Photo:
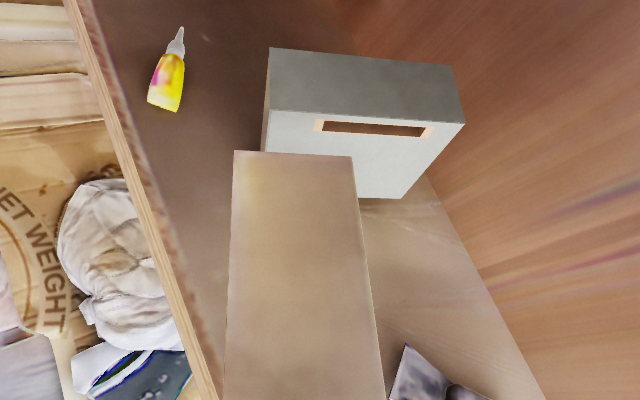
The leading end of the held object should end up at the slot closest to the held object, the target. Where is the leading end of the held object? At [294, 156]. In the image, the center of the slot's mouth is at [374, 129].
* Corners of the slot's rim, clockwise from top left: [324, 120], [426, 127], [419, 137], [321, 130]
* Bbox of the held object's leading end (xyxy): [233, 146, 352, 165]
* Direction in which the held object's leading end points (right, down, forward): [-0.08, -0.86, 0.50]
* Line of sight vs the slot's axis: 56°
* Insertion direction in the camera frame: [-0.06, -0.91, 0.42]
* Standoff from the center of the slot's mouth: 20.6 mm
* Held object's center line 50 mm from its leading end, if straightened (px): [298, 288]
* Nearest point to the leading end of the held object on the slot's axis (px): [380, 170]
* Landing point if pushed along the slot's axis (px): [292, 112]
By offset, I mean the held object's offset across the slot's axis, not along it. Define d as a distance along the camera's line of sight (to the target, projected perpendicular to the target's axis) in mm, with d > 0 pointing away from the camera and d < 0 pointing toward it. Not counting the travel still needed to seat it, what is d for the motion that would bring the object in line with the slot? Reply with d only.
17.2
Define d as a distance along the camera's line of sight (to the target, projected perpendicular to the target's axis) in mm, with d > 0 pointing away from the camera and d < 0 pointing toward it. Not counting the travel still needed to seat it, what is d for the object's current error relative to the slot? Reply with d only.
-17.2
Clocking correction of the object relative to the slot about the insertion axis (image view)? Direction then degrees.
CCW 3 deg
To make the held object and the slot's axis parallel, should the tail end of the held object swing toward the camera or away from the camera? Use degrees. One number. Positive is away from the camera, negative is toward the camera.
5
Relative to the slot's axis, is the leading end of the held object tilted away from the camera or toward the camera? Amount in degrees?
Away, 5°
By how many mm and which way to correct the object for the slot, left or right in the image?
33.2 mm right
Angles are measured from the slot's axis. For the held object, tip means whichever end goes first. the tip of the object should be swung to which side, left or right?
right
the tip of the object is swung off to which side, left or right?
left
